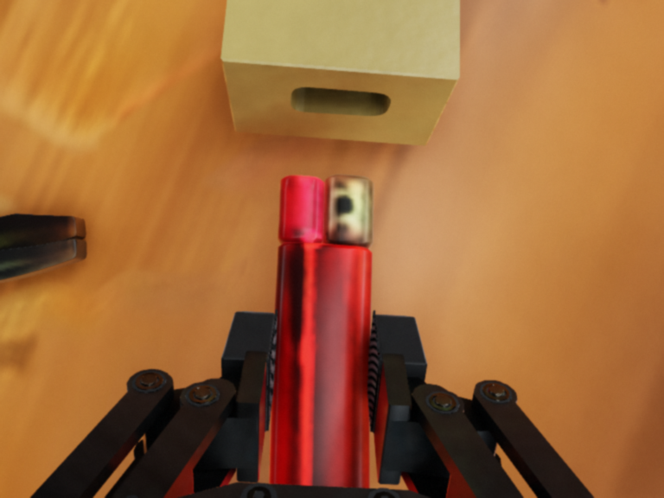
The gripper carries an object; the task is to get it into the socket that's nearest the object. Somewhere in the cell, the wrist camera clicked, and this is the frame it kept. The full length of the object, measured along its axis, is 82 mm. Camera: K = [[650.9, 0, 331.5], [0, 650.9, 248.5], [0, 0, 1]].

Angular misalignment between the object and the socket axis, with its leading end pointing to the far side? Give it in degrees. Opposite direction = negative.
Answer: -5
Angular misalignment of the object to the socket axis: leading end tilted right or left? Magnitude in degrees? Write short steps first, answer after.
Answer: Leading end at (327, 177)
50 mm back along its center line: (319, 403)
If it were straight, that would be at (313, 403)
The difference has a component of 5.4 px right
At about 4.75 px/mm, that's 5.4 / 4.75 = 1.1 mm
Its rear end leans asin(1.1 / 50) = 1° that way, so its leading end points left
=> Left, 1°
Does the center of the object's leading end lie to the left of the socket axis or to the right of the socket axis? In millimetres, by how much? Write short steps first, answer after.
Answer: Leading end at (327, 177), socket at (340, 102)
Gap along the axis ≈ 17.8 mm
Pushed straight in, it lands at (331, 106)
Its miss has a component of 8.7 px left
Scale that way ≈ 4.29 px/mm
Offset = 8.7 / 4.29 = 2.0 mm
=> Left, 2.0 mm
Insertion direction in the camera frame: [0.05, -0.96, 0.26]
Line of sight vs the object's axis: 74°
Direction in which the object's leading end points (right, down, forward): [0.03, -0.98, 0.18]
